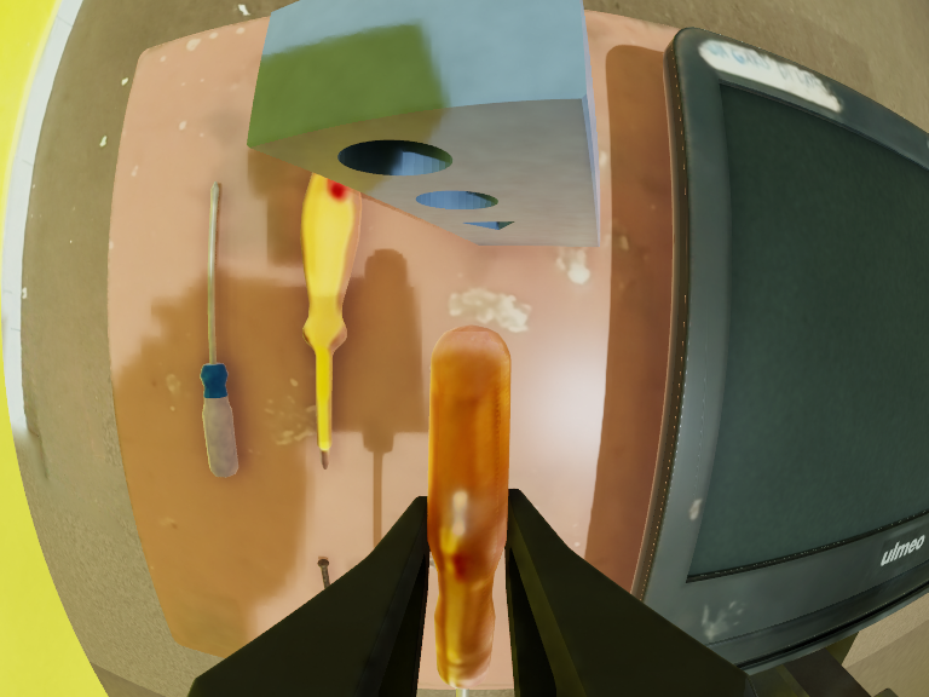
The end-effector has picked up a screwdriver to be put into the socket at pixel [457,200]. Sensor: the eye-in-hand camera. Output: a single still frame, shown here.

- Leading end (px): (471, 324)
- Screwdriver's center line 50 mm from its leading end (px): (467, 529)
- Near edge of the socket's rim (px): (456, 190)
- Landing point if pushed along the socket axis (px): (475, 187)

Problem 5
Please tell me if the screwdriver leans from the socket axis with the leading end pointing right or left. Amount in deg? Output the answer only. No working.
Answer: Left, 0.5 degrees

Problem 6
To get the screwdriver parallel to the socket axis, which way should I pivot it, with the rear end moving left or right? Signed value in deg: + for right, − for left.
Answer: -0.5

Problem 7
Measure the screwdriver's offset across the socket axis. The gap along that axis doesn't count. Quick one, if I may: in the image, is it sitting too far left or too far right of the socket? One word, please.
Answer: right

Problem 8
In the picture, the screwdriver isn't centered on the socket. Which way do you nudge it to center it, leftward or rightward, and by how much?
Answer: Leftward, 4.6 mm

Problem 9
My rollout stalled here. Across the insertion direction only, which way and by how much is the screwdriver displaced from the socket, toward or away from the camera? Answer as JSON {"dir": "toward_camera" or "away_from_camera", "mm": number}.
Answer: {"dir": "toward_camera", "mm": 14.8}

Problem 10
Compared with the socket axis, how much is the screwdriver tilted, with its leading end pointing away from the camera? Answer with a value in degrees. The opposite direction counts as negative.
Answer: 7.5
